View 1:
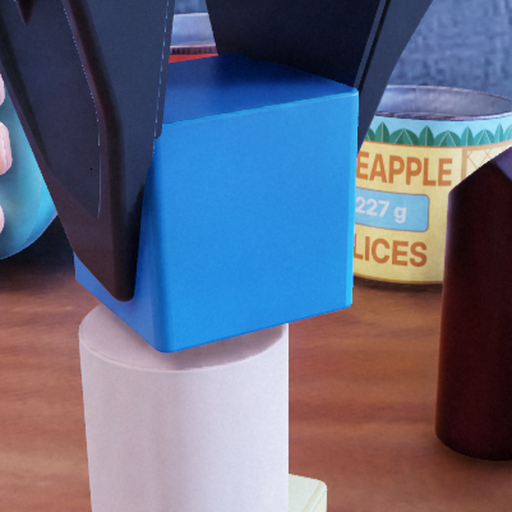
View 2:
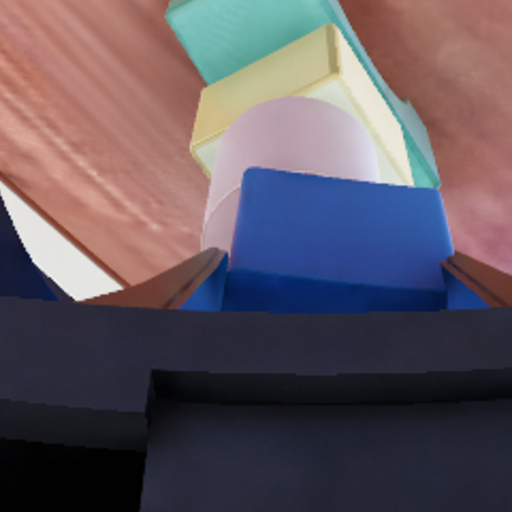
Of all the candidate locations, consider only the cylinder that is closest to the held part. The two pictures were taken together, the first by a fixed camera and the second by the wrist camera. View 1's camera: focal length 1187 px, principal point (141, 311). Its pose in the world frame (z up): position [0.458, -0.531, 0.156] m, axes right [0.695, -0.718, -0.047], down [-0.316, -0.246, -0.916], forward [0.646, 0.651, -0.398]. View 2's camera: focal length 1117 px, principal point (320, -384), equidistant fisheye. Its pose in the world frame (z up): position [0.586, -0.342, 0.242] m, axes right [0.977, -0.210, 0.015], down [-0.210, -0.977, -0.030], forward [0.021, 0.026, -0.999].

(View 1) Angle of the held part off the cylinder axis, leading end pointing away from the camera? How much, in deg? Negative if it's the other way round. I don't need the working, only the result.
1
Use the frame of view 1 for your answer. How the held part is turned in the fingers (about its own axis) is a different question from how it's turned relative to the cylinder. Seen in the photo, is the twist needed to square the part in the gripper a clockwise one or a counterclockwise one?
It's a counterclockwise twist.
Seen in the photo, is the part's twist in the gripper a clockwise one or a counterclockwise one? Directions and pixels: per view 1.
It's a clockwise twist.
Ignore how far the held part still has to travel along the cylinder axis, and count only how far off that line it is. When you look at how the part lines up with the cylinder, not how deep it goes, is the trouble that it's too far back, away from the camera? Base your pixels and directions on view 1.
Yes
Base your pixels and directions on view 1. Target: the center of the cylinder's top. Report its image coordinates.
(182, 323)
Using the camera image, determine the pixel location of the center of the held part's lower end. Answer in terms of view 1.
(209, 292)
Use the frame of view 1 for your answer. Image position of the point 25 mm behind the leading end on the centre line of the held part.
(204, 114)
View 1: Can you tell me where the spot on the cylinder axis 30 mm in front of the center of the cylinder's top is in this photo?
(174, 106)
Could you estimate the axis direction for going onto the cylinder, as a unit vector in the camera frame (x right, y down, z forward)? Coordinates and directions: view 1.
[0.05, 0.92, 0.40]
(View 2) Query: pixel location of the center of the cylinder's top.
(295, 251)
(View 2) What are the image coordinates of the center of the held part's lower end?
(328, 258)
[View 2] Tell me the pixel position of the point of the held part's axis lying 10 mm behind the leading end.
(329, 294)
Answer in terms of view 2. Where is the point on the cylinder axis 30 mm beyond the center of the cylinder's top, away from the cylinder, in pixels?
(293, 364)
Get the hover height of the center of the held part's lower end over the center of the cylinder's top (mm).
3.0 mm
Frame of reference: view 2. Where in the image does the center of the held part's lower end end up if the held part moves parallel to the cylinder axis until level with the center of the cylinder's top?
(328, 248)
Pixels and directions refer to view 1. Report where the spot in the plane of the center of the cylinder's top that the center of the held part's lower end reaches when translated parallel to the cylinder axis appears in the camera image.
(210, 312)
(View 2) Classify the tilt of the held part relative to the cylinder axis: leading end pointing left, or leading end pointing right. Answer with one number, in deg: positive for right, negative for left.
1
